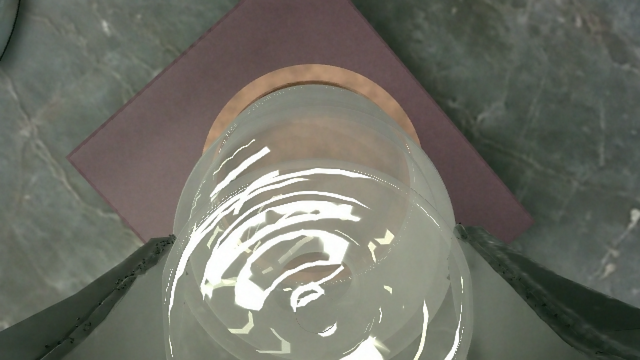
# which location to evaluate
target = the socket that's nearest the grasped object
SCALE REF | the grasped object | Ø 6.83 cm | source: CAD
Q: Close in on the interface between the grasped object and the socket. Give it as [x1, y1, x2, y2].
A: [120, 0, 480, 360]
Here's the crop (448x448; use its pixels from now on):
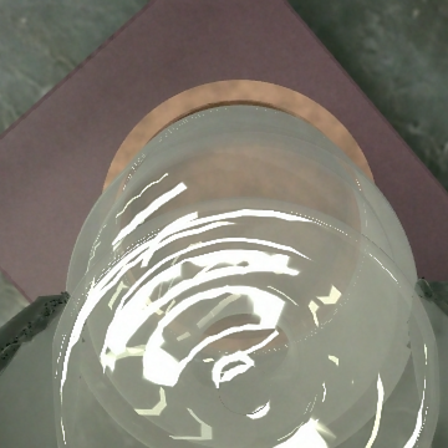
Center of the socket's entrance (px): (239, 221)
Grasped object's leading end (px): (240, 235)
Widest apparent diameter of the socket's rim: 241 px
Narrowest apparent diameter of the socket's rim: 238 px
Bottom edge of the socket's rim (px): (240, 339)
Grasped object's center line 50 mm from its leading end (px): (242, 283)
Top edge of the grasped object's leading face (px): (240, 104)
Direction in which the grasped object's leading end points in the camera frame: [-0.01, -0.19, 0.98]
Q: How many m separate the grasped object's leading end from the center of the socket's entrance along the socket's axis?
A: Hard to tell from nearly end-on: about 0.0110 to 0.0390 m. A look from the side would settle it.
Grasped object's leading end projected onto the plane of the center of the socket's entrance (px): (240, 223)
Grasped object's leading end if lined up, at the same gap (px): (240, 232)
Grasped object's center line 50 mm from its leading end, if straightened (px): (242, 267)
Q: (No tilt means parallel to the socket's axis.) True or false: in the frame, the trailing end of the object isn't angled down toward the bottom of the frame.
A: False
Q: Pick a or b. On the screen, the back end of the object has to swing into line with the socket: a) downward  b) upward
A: b
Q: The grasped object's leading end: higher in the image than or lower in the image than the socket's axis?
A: Lower
